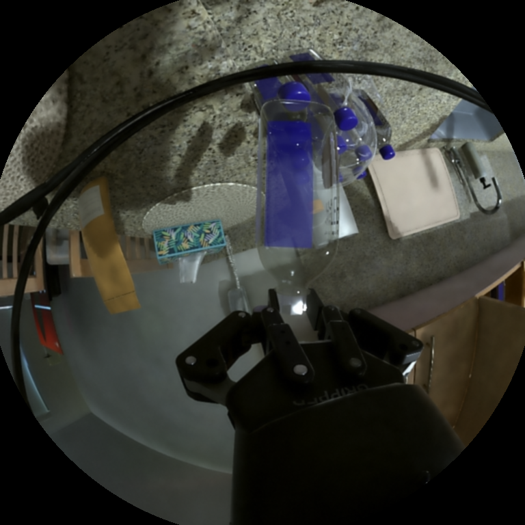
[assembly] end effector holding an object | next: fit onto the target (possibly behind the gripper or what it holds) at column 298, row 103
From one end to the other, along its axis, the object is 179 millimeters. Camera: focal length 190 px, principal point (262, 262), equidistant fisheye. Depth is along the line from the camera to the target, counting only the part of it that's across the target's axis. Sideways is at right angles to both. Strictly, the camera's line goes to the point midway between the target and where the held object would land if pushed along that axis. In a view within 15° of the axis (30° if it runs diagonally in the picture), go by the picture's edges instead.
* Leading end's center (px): (294, 115)
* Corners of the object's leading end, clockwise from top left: (265, 98), (329, 103), (317, 131), (267, 128)
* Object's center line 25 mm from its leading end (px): (295, 137)
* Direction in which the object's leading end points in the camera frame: [0.03, -0.99, -0.15]
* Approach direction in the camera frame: [-0.26, -0.96, 0.05]
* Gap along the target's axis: 19.6 mm
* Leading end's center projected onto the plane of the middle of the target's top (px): (288, 103)
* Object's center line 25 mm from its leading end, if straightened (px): (304, 134)

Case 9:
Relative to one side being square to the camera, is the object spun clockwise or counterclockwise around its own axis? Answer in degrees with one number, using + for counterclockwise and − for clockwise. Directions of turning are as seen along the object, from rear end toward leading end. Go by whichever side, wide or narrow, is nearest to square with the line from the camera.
-7

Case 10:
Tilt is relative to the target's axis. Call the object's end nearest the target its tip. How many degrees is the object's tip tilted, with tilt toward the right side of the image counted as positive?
20°

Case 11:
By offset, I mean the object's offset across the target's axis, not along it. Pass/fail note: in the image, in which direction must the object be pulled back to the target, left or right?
Right

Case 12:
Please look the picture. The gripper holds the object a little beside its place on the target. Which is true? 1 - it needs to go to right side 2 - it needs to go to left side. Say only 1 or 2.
1

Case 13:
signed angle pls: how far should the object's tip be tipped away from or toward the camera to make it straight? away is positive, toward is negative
+3°

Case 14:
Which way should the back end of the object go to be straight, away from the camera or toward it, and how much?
Toward the camera, 3 degrees.
